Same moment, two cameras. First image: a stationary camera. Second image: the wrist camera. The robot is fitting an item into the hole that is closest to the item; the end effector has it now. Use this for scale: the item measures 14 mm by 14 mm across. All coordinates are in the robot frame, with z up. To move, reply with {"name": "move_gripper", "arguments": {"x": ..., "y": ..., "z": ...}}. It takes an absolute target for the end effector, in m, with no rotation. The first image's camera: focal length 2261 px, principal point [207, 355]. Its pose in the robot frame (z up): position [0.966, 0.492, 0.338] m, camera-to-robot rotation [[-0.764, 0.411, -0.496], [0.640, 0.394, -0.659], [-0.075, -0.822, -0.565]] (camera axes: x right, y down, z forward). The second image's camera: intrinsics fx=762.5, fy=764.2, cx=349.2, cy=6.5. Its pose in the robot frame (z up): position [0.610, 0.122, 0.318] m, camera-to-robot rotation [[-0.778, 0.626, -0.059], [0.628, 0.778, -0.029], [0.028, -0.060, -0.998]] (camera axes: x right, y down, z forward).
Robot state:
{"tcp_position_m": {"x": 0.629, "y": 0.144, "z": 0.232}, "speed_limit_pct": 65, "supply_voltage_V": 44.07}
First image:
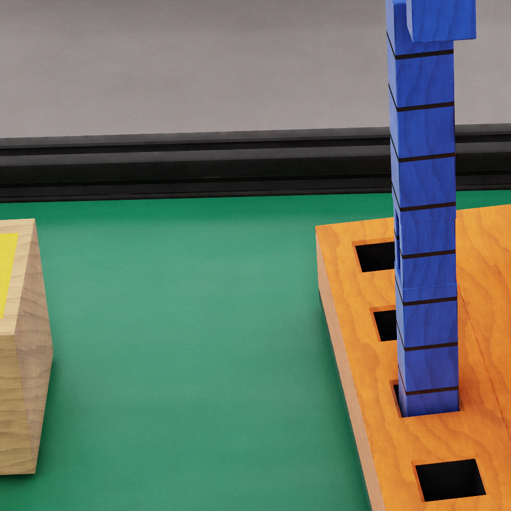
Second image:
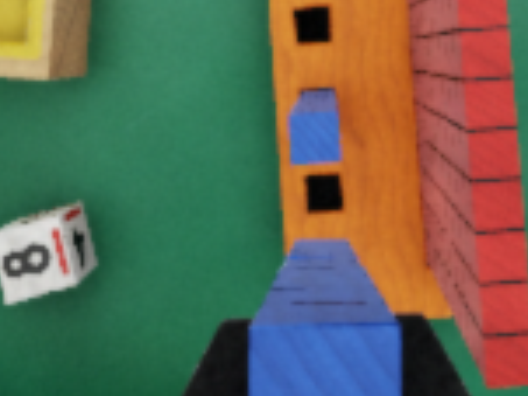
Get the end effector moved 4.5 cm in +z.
{"name": "move_gripper", "arguments": {"x": 0.629, "y": 0.144, "z": 0.277}}
